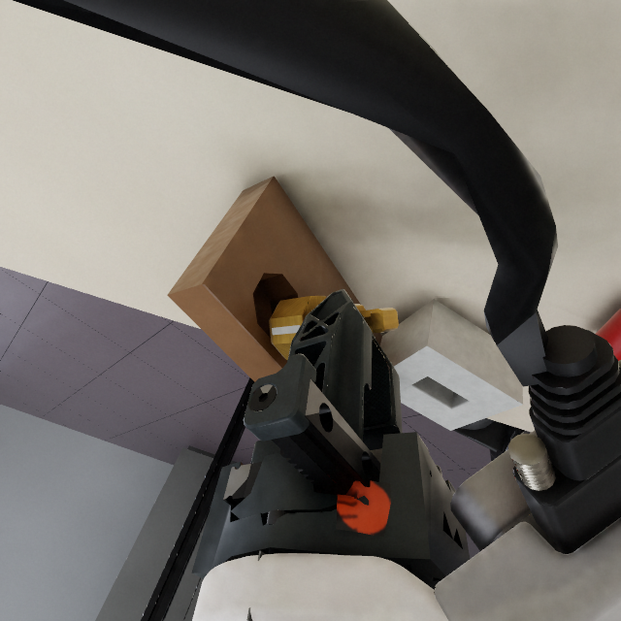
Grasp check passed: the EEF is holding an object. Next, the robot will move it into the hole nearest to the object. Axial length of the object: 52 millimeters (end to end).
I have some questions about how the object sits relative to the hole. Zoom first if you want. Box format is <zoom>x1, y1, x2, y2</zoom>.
<zoom>180, 240, 400, 460</zoom>
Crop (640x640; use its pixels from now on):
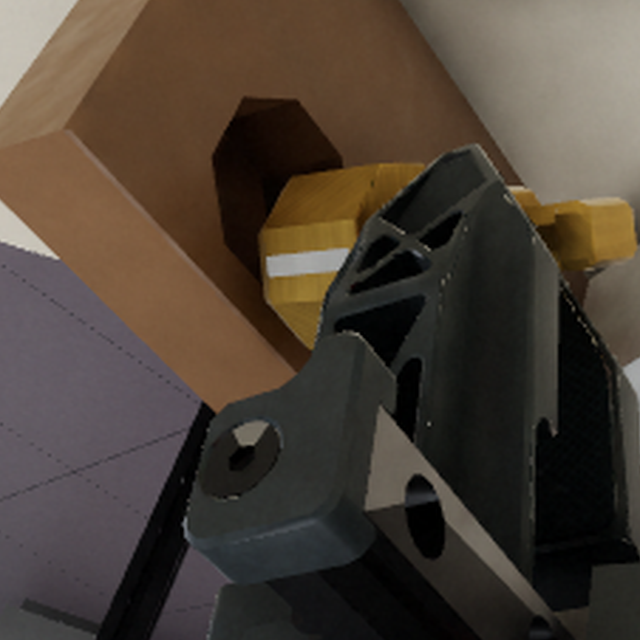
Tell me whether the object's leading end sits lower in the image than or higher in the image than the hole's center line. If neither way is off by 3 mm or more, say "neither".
lower
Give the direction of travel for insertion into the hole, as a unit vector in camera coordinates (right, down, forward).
[-0.80, 0.17, 0.57]
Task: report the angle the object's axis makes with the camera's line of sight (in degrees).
51
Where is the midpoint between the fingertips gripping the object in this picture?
(493, 199)
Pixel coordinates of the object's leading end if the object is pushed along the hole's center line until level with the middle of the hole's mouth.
(297, 264)
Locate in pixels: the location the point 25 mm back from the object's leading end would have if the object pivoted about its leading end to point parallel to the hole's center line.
(443, 236)
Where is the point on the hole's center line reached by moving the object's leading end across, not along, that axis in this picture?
(297, 194)
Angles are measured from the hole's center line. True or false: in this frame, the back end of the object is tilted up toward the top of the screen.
False
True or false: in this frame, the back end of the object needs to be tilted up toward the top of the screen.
True
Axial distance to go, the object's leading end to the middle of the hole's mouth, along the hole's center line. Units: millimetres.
2.1 mm
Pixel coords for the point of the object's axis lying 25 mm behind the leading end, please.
(443, 248)
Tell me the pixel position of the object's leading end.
(307, 262)
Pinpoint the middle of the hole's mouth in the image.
(287, 197)
